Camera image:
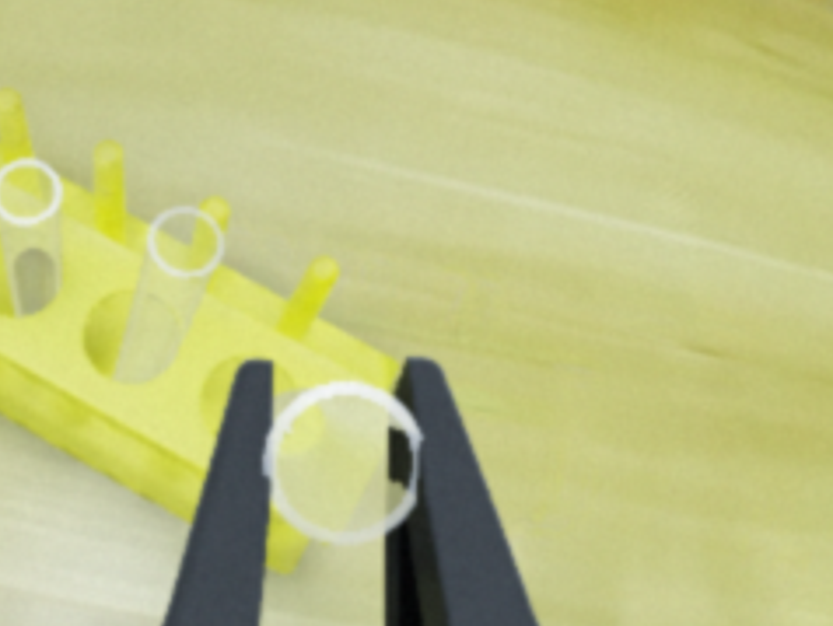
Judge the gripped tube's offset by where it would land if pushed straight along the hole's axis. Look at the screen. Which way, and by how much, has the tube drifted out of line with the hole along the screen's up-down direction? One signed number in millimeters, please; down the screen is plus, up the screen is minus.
+6.4 mm

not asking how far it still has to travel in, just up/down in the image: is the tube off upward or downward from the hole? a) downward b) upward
a

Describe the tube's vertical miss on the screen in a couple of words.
Too far down

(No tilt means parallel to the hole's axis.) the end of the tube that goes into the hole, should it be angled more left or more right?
left

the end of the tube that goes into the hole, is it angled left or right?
right

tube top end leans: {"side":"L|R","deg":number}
{"side":"L","deg":7}

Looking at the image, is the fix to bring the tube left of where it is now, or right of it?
The fix is to bring it left.

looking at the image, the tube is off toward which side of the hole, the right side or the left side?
the right side

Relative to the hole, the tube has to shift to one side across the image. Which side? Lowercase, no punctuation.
left

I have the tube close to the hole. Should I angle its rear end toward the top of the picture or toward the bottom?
Top

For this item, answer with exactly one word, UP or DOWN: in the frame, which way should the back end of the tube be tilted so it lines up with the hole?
UP

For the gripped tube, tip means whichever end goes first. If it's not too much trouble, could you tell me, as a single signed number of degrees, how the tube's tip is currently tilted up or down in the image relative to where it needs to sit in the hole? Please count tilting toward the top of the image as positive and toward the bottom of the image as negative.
+13°
